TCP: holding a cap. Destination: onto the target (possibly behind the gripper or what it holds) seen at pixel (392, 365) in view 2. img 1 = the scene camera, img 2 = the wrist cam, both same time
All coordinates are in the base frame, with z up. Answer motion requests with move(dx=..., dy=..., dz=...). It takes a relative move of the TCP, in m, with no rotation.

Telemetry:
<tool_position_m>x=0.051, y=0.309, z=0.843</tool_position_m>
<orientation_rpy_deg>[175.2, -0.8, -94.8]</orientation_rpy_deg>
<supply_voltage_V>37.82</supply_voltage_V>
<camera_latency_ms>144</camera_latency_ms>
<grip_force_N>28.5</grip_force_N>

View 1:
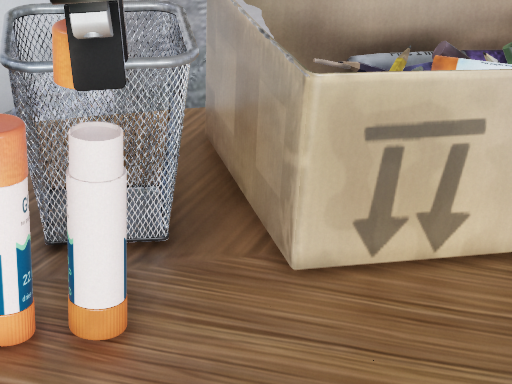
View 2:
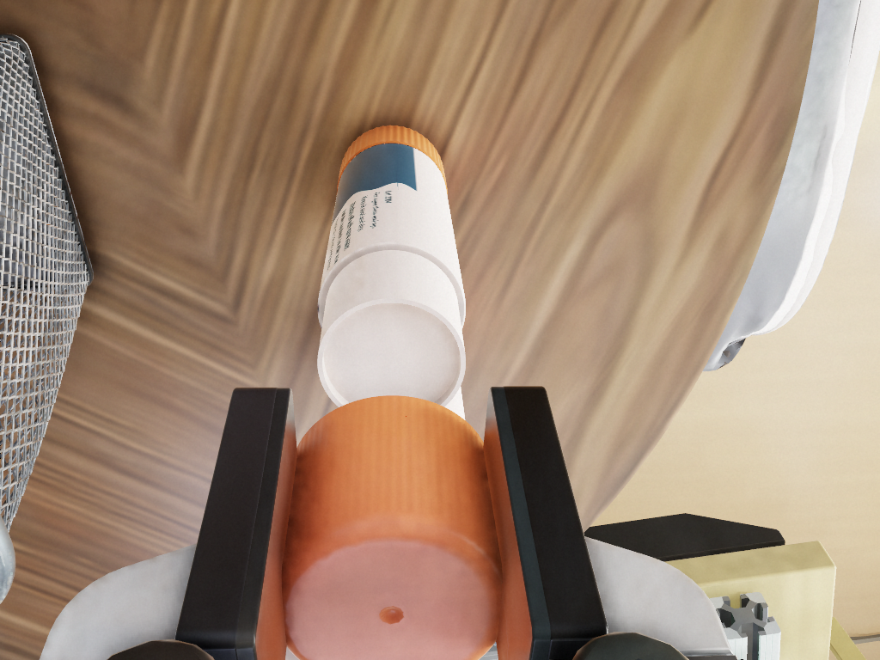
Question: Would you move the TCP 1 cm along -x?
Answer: move(dx=-0.010, dy=0.000, dz=0.000)

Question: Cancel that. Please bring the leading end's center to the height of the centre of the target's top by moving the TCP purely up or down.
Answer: move(dx=0.000, dy=0.000, dz=-0.024)

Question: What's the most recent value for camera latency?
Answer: 144 ms
